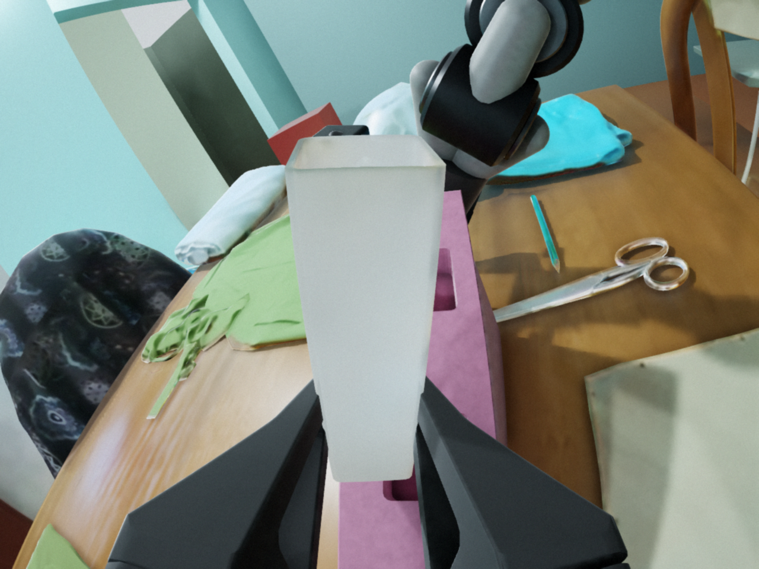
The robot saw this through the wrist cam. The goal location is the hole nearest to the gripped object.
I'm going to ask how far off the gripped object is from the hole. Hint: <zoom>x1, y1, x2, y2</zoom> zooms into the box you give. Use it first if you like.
<zoom>60, 129, 500, 569</zoom>
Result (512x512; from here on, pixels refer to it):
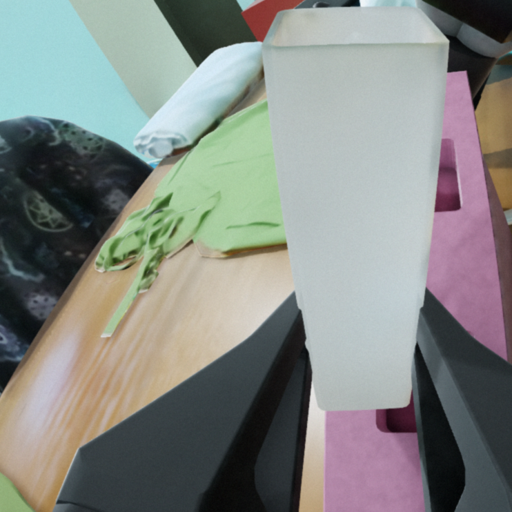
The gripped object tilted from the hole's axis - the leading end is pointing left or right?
left
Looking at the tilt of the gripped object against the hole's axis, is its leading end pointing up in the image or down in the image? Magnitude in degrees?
24° down
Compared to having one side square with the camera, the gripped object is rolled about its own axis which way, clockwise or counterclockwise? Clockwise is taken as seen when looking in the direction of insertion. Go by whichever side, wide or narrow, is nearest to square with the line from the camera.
counterclockwise
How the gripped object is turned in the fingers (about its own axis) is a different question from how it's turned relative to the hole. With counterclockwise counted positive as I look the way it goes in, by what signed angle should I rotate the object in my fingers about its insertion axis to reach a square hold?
-4°
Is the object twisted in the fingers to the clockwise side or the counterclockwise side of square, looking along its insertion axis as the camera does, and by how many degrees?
the counterclockwise side, 4 degrees
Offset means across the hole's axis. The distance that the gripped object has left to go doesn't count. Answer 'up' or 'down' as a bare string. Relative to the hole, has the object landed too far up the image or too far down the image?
up
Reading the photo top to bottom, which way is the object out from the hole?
Toward the top
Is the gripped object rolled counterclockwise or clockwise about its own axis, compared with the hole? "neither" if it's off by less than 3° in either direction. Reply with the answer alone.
counterclockwise
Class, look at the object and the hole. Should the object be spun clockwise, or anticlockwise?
clockwise
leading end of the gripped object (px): (360, 372)
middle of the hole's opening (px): (426, 381)
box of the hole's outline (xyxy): [375, 327, 481, 434]
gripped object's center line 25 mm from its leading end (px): (359, 324)
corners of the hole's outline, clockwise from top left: (375, 334), (474, 327), (481, 430), (375, 434)
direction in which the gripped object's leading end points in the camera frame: [0.00, 0.83, 0.56]
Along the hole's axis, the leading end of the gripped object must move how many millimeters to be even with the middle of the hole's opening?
Unclear from nearly end-on: roughly 6 to 22 mm. A side view would help.
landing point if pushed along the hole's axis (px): (366, 375)
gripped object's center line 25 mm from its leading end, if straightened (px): (341, 359)
